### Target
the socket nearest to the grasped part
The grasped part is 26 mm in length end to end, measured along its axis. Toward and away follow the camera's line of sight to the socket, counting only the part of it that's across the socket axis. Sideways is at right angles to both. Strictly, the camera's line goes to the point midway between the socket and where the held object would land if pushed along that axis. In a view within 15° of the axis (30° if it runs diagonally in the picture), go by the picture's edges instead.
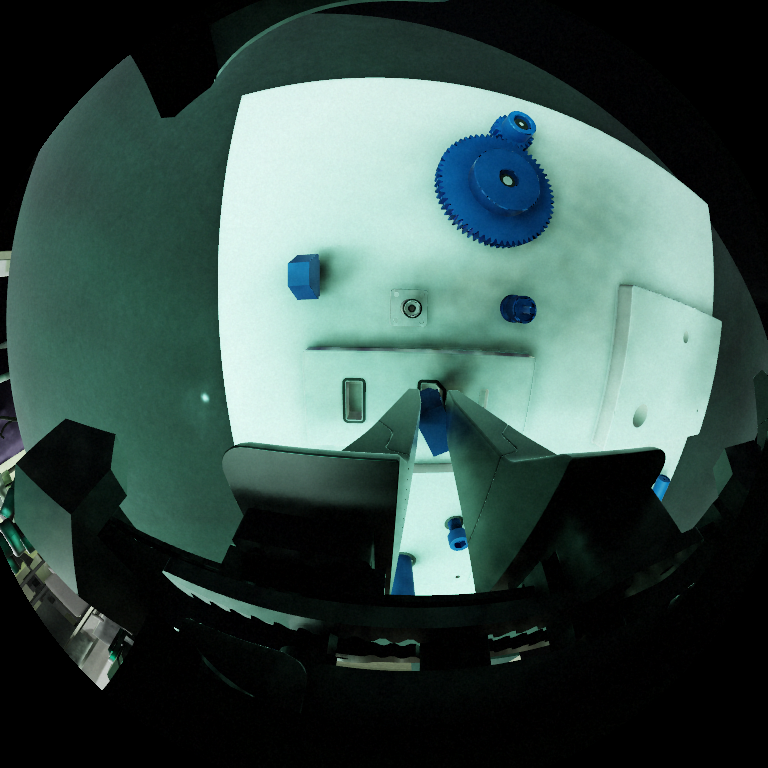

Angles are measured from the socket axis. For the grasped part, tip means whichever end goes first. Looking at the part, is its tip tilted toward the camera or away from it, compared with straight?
toward
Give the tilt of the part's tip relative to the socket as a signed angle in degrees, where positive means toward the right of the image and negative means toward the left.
+6°
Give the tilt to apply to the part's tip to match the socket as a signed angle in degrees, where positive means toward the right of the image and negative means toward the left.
-6°
